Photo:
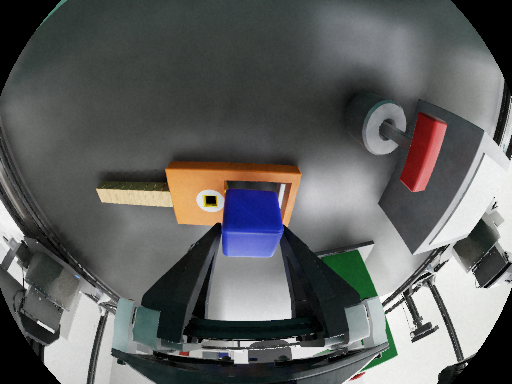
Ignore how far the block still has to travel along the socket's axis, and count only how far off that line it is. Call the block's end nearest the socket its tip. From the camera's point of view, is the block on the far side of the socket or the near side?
The near side
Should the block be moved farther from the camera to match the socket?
Yes
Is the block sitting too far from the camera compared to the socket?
No
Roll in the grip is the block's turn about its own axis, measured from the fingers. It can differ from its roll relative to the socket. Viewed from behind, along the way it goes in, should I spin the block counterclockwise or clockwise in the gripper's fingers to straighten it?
counterclockwise
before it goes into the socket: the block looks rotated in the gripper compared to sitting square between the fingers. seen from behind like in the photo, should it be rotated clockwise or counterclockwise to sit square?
counterclockwise
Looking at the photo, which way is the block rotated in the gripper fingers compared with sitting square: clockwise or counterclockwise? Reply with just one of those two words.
clockwise
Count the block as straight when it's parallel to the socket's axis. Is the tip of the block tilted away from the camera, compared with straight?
No
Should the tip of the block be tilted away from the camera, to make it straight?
Yes
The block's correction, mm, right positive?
5.8 mm
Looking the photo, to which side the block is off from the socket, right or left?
Left
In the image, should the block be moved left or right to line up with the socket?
Right
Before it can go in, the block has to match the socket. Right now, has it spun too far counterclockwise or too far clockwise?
clockwise
